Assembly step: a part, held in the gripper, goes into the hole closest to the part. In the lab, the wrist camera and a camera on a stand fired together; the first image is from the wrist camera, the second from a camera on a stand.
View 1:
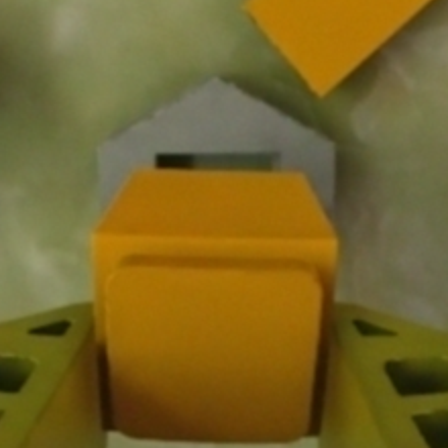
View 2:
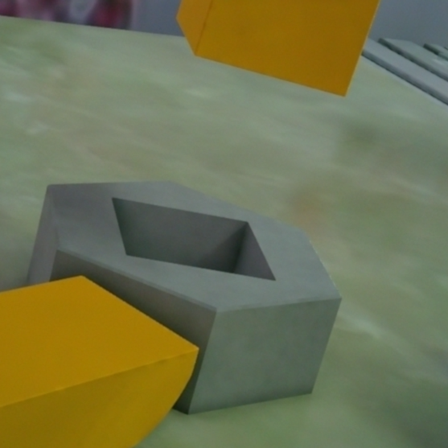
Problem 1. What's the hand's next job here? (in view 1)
Tilt the part's rear end 3.5° to the right, pivoting on its leading end. Shift the part 1.6 mm to the right and 5.4 mm further from the camera. Then push it straight in.
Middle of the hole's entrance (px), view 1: [218, 214]
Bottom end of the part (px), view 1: [216, 250]
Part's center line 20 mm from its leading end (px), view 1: [214, 292]
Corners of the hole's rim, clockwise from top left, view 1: [154, 153], [281, 151], [279, 269], [157, 272]
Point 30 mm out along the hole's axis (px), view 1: [225, 251]
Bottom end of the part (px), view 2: [257, 56]
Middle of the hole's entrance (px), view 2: [190, 237]
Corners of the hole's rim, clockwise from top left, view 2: [111, 197], [247, 221], [276, 281], [126, 255]
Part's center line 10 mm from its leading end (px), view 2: [272, 9]
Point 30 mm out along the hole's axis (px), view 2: [225, 109]
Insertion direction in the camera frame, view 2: [-0.24, 0.90, 0.37]
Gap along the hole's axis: 43.8 mm
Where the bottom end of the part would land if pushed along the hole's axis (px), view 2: [204, 248]
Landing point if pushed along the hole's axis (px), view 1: [209, 195]
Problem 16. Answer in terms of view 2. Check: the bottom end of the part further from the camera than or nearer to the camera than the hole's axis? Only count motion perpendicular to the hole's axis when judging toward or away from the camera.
Nearer
